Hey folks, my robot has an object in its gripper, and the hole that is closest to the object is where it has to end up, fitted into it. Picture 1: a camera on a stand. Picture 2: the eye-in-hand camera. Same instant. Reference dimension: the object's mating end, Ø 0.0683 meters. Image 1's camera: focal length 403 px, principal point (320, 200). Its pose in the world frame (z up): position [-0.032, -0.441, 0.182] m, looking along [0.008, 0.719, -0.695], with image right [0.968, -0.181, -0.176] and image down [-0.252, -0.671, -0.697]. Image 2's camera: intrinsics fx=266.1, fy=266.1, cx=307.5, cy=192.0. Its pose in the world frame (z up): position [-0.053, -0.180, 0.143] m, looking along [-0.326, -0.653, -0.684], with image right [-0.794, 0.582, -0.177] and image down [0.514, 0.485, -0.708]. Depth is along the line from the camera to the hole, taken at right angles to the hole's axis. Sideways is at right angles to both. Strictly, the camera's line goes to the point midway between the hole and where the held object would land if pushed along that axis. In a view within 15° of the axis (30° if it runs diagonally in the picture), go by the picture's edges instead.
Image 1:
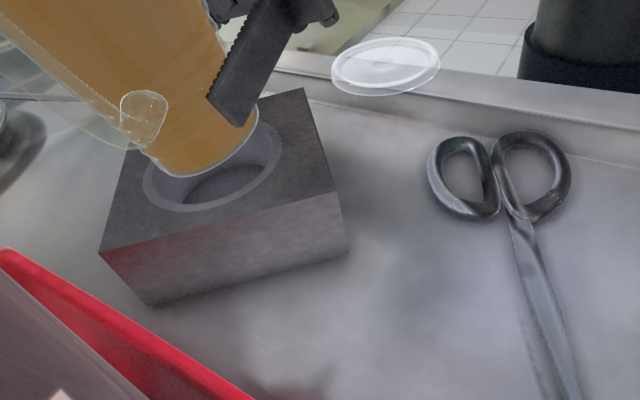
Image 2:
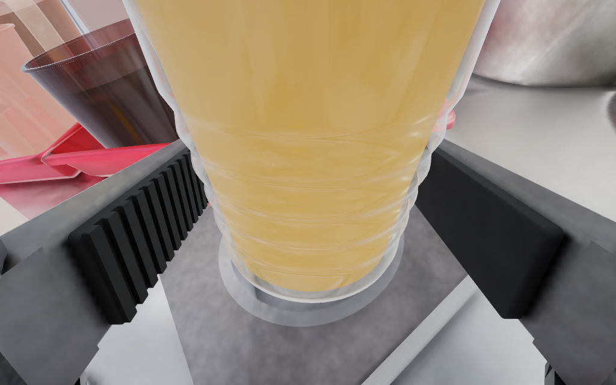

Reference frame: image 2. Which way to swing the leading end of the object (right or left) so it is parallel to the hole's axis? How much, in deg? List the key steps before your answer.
Leading end at (311, 231)
50 mm back along its center line: (311, 106)
If it were straight, that would be at (280, 119)
The difference has a component of 34.7 px right
At about 3.57 px/mm, that's 34.7 / 3.57 = 9.7 mm
Its tail end leans asin(9.7 / 50) = 11° that way, so its leading end points left
Final answer: 11° right

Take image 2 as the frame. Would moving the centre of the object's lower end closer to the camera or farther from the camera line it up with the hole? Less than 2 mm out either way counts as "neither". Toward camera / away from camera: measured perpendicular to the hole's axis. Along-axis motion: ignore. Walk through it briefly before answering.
Image 2: leading end at (311, 231), hole at (307, 229)
Image 1: leading end at (210, 137), hole at (212, 158)
Let g be the gap along the axis, d the offset away from image 2's camera, and s the offset to the right in image 2
s ≈ 1.4 mm
In image 2 it looks -1.2 mm out along the axis: 0.63 g + 0.78 d - 0.01 s = -1.2
In image 1 it looks 11.6 mm out along the axis: 0.83 g - 0.43 d + 0.35 s = 11.6
Solving: g = 8.9 mm, d = -8.7 mm
Final answer: farther

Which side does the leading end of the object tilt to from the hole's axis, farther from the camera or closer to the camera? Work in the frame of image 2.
closer

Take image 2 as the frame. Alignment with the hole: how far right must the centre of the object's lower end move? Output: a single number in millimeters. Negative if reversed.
-1.4
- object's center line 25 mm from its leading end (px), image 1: (183, 102)
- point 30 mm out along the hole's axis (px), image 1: (191, 114)
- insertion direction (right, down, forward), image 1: [0.18, 0.70, 0.70]
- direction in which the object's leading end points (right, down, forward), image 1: [0.38, 0.62, 0.69]
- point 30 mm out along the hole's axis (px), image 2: (292, 180)
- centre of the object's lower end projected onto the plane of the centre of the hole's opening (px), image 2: (314, 244)
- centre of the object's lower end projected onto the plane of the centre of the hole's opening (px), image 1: (216, 149)
